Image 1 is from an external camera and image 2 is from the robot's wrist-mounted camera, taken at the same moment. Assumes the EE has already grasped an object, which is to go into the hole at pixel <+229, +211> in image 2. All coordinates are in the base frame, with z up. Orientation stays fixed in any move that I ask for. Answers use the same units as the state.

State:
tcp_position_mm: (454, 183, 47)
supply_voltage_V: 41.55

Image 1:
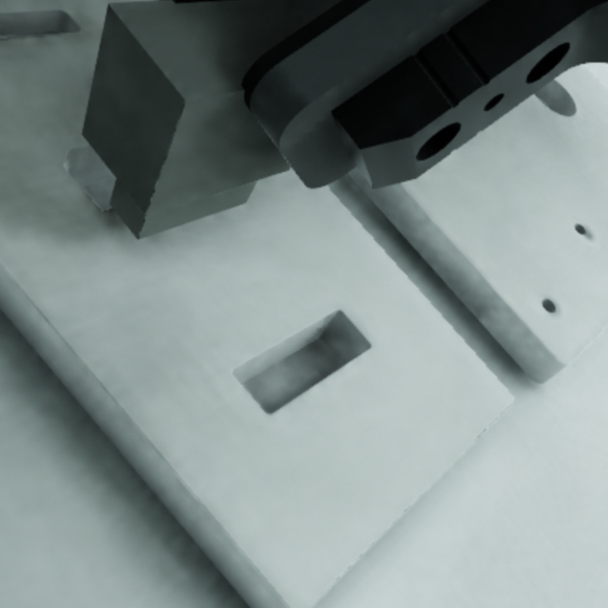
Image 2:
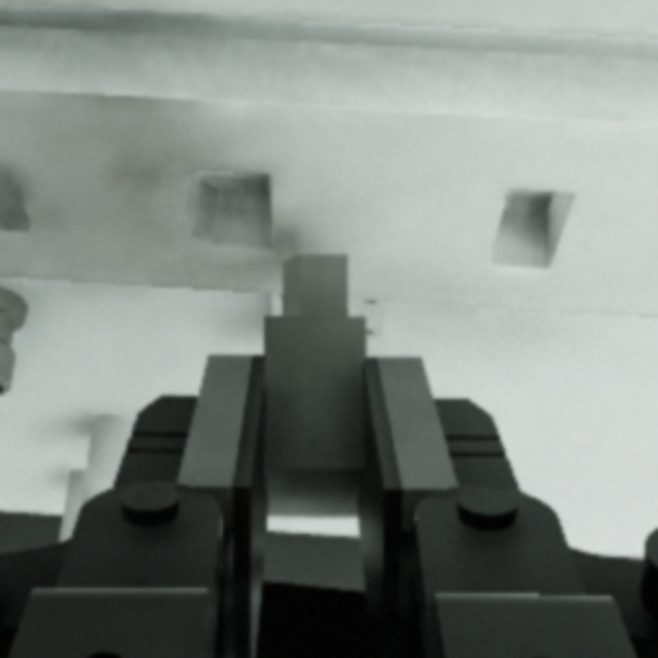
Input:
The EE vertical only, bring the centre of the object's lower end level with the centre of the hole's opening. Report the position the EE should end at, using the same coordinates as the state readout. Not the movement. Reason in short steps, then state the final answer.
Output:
Now at (454, 183, 47)
Move by (0, 0, -7)
x: 454 + 0 = 454
y: 183 + 0 = 183
z: 47 - 7 = 40
=> (454, 183, 40)
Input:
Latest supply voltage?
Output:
41.55 V
